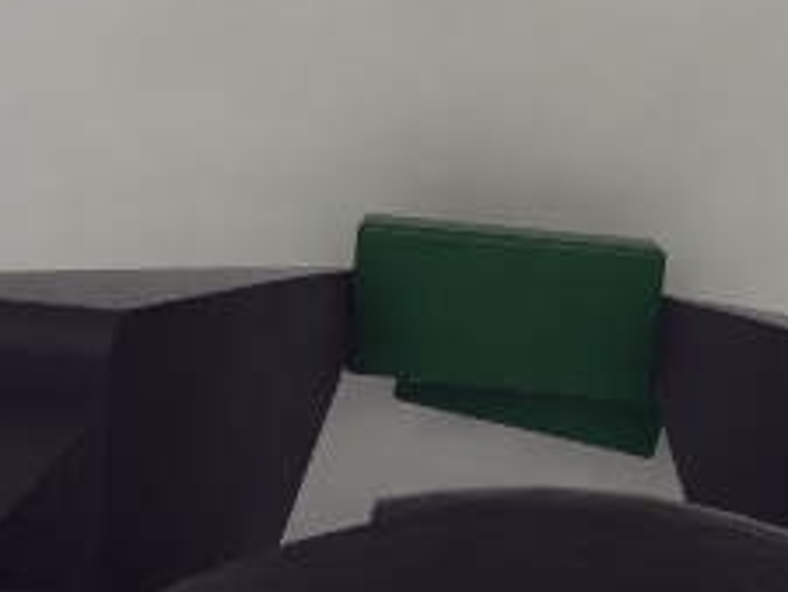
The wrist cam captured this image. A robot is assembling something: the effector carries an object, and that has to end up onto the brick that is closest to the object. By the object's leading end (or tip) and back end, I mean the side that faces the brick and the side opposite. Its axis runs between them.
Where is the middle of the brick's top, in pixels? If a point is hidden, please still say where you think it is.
(539, 371)
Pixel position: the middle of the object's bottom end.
(504, 297)
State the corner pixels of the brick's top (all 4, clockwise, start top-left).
(421, 274), (693, 339), (654, 464), (389, 402)
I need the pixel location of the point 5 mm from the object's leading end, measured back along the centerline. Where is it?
(504, 309)
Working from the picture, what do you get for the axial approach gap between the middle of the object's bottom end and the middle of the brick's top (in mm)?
7.1 mm
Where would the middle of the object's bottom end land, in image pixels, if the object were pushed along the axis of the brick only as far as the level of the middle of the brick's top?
(503, 277)
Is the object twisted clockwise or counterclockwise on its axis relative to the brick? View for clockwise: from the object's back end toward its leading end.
Counterclockwise
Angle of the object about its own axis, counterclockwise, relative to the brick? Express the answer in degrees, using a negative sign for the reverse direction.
8.7
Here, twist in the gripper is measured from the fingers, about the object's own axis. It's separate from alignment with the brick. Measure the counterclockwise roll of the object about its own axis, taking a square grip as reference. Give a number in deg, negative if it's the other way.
-0.5
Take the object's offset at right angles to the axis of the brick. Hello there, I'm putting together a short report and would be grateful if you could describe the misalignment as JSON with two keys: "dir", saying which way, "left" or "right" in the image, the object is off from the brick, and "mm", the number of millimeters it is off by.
{"dir": "left", "mm": 4.6}
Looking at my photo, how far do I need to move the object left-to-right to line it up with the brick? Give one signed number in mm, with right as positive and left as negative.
+4.6 mm
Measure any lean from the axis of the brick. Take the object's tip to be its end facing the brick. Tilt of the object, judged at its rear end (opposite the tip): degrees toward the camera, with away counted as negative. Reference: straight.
6.4°
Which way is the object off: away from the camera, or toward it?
toward
